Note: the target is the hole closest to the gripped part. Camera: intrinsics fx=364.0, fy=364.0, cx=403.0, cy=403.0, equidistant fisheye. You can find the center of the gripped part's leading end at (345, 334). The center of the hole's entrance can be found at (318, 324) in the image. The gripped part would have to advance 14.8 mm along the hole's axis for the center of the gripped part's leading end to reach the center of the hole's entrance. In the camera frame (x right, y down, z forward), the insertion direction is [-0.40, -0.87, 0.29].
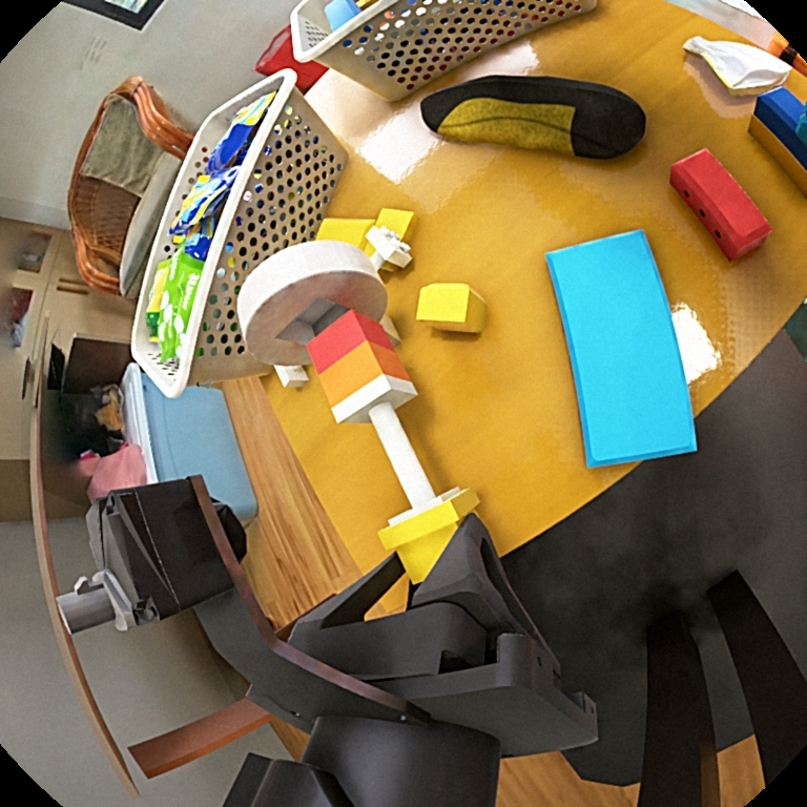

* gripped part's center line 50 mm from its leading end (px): (382, 415)
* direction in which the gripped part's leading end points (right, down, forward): [-0.43, -0.87, 0.26]
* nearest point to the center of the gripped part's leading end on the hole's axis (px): (326, 345)
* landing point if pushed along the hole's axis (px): (336, 313)
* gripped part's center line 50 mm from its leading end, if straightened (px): (379, 415)
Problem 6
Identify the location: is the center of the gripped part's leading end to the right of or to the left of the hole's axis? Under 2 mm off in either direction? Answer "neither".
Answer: right
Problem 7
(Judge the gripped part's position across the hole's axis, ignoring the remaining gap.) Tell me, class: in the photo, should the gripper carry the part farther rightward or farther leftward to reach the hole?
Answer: It should carry it farther leftward.
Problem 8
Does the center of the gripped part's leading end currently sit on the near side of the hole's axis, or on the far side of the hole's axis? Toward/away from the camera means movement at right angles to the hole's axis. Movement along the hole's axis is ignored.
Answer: near side
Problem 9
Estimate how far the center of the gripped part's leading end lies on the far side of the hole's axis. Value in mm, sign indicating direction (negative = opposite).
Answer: -3.6
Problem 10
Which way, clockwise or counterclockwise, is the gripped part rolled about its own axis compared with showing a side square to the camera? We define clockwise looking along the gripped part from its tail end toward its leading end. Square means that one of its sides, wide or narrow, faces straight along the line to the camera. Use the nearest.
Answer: counterclockwise
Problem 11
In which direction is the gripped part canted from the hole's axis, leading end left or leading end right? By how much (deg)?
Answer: left, 1.6°
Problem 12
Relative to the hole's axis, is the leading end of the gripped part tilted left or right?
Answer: left
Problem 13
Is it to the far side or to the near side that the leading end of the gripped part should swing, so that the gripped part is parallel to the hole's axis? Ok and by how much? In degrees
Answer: far side, 1.7°
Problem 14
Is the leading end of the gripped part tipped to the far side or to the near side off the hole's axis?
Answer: near side
